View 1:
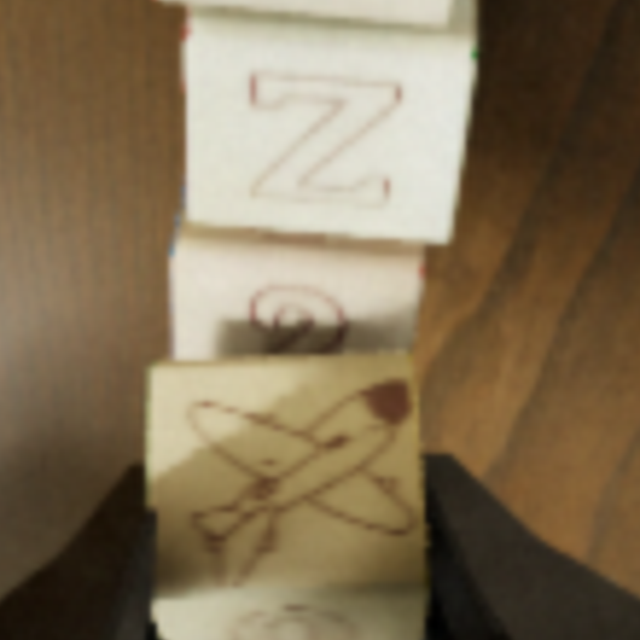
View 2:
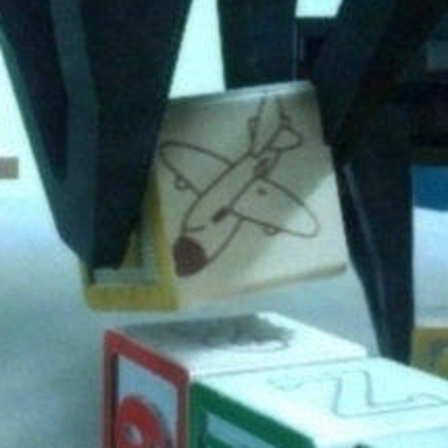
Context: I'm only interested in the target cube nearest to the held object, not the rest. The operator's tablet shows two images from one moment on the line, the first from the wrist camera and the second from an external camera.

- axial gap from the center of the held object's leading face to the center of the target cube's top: 5 mm
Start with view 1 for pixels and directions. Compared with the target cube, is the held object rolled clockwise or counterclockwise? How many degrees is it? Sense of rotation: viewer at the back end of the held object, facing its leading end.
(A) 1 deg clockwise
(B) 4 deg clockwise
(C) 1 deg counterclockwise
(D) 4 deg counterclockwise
D
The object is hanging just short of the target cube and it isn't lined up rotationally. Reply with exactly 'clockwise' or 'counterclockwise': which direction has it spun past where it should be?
counterclockwise
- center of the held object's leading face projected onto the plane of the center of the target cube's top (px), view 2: (213, 327)
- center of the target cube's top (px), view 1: (292, 343)
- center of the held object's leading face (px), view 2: (214, 294)
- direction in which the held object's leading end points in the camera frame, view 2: [0.16, 0.99, 0.01]
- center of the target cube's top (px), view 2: (232, 335)
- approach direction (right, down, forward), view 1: [0.06, -0.65, 0.76]
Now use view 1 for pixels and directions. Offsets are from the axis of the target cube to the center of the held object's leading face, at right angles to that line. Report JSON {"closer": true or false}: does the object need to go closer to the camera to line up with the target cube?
{"closer": true}
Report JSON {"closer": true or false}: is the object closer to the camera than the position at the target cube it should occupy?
{"closer": false}
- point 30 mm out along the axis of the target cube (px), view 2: (235, 136)
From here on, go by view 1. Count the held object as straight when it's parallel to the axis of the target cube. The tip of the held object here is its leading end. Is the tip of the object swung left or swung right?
It's swung left.
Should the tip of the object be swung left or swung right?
It should be swung right.
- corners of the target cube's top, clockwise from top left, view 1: (168, 253), (427, 277), (403, 423), (172, 401)
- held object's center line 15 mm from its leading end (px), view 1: (289, 518)
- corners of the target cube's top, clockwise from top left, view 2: (102, 324), (270, 309), (372, 347), (185, 366)
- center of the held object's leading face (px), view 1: (286, 407)
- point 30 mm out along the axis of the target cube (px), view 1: (270, 551)
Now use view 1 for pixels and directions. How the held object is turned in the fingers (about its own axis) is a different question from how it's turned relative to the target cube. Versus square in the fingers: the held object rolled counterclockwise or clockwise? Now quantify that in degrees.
1 deg counterclockwise
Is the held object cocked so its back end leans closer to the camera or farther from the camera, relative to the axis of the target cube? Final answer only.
farther
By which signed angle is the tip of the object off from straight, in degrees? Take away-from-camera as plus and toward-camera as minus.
-10°
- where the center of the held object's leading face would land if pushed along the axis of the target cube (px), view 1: (289, 374)
